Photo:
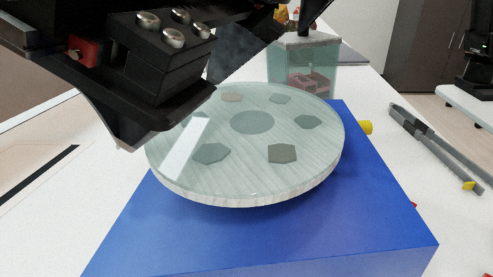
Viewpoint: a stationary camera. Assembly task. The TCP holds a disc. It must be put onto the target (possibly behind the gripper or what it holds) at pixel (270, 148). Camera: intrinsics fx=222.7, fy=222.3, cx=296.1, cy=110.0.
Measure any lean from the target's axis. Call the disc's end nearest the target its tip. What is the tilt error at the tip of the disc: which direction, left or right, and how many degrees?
Left, 3°
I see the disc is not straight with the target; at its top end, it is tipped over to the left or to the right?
It is tipped to the right.
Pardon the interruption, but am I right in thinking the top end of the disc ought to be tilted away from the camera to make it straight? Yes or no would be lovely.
Yes
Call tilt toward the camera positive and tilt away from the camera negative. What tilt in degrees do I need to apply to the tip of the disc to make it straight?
+2°
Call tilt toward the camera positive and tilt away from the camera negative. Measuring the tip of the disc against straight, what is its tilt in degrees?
-2°
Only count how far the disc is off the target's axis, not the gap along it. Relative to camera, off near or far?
Near
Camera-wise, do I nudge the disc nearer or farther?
farther
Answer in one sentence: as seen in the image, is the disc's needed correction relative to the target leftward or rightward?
Its needed correction is rightward.
